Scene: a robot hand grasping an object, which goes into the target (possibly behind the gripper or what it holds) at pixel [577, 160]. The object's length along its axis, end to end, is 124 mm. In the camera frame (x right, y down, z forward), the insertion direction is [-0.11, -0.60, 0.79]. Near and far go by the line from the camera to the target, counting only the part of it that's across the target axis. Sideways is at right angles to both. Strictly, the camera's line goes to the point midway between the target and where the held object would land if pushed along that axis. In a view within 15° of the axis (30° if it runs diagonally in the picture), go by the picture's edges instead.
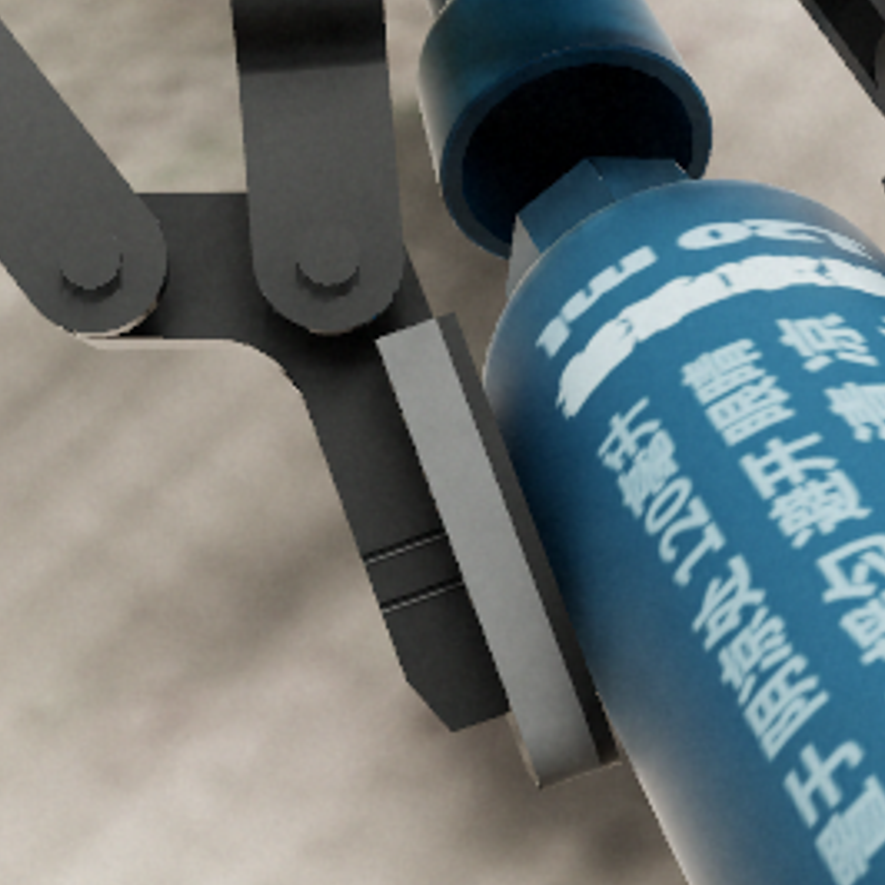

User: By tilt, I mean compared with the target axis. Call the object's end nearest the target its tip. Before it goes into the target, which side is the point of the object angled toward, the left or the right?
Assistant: It's angled toward the left.

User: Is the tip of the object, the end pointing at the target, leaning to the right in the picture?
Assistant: No

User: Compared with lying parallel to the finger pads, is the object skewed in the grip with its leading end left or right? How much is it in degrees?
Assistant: 0°

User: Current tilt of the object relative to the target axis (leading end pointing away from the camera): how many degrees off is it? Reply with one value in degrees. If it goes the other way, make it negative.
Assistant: 13

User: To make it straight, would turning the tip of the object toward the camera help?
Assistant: Yes

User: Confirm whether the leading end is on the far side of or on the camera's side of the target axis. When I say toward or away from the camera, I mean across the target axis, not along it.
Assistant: Far side

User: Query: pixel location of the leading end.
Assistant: (614,256)

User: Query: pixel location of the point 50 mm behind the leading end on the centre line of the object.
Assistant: (782,512)

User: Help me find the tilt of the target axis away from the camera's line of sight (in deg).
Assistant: 40°

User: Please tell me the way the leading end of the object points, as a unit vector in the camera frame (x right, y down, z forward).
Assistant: [-0.10, -0.38, 0.92]

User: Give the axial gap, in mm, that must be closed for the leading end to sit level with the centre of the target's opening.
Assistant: 12.9 mm

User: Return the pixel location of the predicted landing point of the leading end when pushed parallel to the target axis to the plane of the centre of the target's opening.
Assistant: (581,177)

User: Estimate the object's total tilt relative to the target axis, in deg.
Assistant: 14°
